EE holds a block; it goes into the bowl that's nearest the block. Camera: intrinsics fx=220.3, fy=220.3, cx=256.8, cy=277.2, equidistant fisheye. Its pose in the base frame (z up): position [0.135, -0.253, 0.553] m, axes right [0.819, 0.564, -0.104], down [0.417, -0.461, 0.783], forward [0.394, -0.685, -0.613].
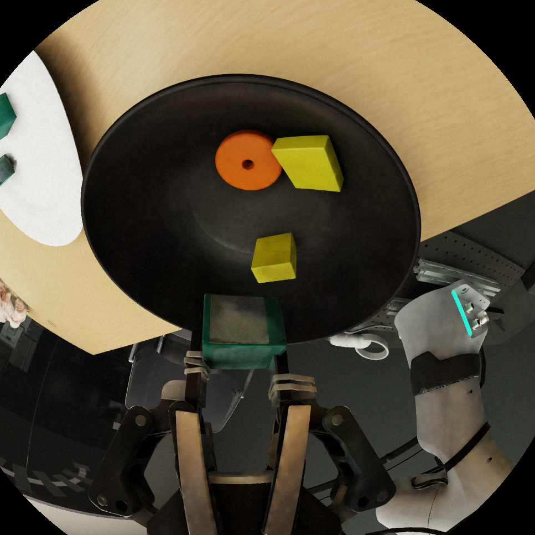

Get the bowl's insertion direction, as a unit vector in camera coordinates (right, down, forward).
[0.10, -0.78, 0.61]
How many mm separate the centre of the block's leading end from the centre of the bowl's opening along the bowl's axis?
6 mm
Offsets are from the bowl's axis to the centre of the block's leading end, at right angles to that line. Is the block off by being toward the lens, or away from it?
Away from the lens, 24 mm.
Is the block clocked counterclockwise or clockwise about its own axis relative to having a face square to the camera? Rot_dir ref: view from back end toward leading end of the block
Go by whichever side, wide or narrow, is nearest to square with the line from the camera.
Clockwise
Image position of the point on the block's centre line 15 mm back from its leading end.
(238, 338)
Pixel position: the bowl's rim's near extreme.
(274, 86)
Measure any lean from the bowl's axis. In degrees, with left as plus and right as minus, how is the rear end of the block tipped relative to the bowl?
-10.4°
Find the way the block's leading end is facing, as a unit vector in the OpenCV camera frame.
[-0.08, -0.79, 0.61]
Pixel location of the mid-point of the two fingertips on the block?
(237, 337)
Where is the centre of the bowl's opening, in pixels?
(237, 279)
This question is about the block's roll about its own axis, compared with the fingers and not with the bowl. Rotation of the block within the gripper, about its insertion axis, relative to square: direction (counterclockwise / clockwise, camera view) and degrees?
clockwise, 7.9°
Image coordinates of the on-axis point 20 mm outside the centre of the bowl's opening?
(230, 315)
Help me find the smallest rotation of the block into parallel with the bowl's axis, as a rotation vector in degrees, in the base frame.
[6, -9, 0]
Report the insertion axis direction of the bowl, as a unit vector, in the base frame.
[0.00, 0.00, -1.00]
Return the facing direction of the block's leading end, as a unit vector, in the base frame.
[-0.15, -0.10, -0.98]
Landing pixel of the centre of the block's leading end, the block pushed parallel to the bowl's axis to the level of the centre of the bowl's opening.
(239, 305)
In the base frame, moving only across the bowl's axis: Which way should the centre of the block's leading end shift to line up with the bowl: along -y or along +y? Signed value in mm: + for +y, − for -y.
20
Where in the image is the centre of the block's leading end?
(237, 313)
